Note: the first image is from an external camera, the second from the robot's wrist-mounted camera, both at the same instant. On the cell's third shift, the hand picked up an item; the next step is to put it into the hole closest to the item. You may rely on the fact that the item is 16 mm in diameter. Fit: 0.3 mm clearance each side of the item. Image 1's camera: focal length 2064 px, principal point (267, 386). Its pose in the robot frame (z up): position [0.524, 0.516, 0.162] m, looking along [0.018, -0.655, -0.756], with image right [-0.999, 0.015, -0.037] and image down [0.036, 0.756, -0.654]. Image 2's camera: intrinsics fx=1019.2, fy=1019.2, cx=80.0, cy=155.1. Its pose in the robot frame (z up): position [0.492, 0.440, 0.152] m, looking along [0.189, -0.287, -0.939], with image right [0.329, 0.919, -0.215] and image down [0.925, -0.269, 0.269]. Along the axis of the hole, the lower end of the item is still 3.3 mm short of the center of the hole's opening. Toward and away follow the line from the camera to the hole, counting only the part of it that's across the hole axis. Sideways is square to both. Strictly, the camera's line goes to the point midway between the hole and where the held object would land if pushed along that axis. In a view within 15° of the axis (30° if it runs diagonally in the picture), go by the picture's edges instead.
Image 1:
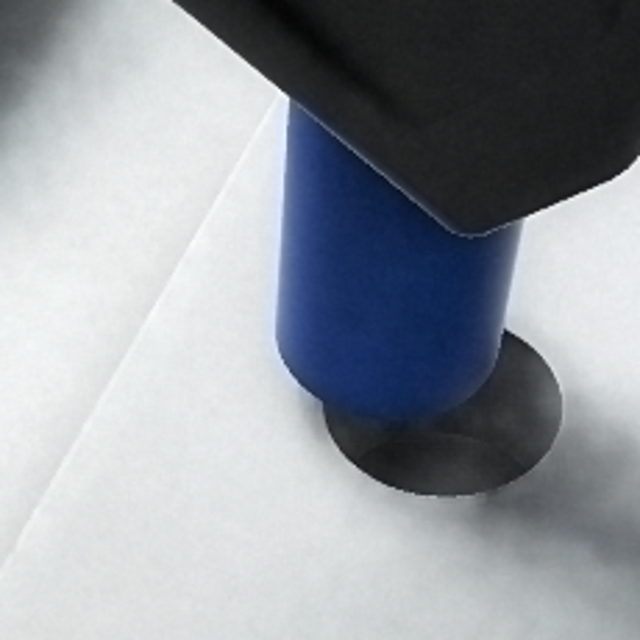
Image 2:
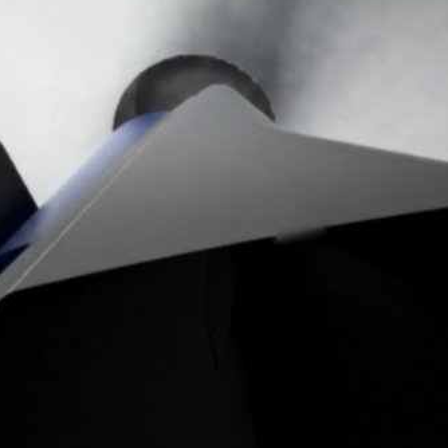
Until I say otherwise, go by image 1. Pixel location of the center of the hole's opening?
(442, 401)
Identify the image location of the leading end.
(386, 335)
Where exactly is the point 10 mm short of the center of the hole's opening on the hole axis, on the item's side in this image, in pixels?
(446, 305)
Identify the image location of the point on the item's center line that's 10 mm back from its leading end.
(398, 241)
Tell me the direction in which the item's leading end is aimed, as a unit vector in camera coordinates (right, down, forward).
[-0.04, 0.61, 0.79]
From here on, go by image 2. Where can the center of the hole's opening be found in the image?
(193, 135)
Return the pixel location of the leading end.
(168, 188)
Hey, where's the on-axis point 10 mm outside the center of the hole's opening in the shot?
(182, 162)
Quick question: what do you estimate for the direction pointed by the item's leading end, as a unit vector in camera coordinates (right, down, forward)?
[0.19, -0.19, 0.96]
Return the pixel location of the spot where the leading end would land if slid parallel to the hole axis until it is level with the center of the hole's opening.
(172, 178)
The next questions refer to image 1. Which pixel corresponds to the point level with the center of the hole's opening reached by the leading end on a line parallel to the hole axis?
(386, 365)
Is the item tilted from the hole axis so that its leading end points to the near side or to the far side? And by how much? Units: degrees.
3° to the far side
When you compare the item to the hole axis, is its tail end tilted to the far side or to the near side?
near side
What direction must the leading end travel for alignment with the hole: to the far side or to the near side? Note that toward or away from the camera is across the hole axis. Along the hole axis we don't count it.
near side
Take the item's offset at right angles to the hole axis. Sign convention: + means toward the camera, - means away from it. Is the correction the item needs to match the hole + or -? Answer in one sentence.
The correction is +.
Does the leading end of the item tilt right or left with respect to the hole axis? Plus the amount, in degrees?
4° left
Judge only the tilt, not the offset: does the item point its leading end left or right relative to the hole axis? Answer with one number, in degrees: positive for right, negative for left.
-4
